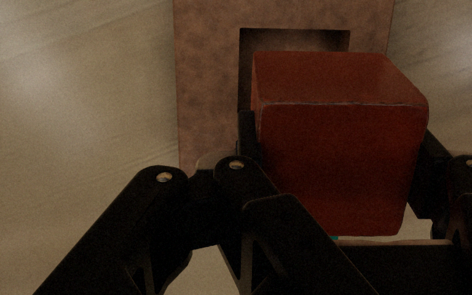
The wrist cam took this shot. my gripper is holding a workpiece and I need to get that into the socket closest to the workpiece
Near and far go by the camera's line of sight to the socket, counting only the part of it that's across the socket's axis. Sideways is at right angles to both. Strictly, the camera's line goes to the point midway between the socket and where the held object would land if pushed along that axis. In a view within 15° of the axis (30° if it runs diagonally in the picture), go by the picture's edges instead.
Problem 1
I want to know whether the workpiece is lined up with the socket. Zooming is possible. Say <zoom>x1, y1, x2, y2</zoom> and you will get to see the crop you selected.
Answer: <zoom>170, 0, 420, 250</zoom>
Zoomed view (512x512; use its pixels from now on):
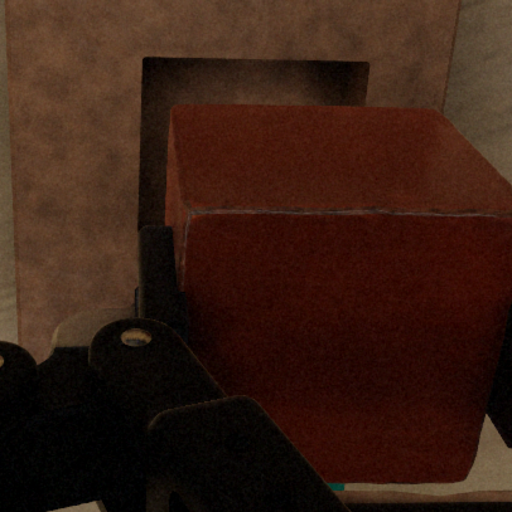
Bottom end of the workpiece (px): (290, 225)
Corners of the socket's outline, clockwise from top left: (141, 56), (370, 61), (344, 268), (136, 263)
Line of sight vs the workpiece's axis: 26 degrees
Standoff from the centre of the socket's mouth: 38.0 mm
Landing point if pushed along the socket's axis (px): (267, 168)
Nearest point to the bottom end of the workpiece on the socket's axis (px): (266, 224)
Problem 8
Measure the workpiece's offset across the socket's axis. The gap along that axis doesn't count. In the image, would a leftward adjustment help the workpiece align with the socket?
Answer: Yes
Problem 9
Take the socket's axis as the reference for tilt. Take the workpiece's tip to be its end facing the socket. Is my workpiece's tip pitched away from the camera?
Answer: No.
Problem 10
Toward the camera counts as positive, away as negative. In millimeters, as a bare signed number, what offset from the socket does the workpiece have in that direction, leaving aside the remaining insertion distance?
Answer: -1.9
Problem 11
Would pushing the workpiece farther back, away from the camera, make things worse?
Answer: Yes
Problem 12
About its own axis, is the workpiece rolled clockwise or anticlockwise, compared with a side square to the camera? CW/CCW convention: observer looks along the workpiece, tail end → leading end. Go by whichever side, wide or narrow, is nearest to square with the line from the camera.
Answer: Clockwise
